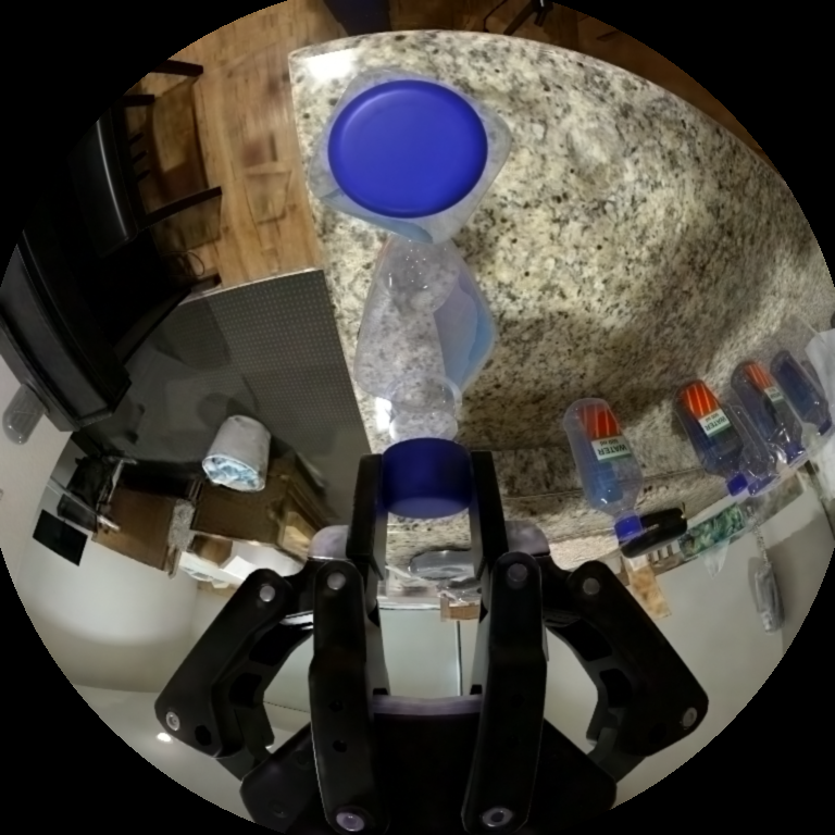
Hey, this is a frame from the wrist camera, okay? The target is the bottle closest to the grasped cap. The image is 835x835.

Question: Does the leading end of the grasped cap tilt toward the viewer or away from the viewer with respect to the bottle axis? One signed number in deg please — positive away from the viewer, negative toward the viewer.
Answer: -7
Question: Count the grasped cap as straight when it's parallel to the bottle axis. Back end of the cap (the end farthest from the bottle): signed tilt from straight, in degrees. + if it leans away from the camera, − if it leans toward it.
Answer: 7°
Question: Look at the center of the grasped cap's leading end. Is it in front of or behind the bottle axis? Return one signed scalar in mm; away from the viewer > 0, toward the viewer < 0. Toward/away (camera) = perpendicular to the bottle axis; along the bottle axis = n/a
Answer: 0.1
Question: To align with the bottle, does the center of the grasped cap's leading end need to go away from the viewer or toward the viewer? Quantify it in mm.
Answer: toward, 0.1 mm
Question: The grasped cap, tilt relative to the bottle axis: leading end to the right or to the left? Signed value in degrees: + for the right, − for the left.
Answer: 1
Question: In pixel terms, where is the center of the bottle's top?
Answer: (423, 430)
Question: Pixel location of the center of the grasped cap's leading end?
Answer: (425, 459)
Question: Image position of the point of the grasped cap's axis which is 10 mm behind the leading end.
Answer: (426, 485)
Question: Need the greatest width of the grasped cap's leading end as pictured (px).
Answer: 88 px
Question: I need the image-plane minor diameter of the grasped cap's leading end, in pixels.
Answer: 40 px
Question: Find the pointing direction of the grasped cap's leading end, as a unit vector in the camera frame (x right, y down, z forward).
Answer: [-0.01, -0.83, 0.56]
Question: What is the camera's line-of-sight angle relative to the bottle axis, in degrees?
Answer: 52°
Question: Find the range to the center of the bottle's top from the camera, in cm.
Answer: 11.3 cm
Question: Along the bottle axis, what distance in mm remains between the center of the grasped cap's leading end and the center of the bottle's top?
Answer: 12.7 mm
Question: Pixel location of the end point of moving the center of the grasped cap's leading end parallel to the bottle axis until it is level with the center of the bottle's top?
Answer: (424, 430)
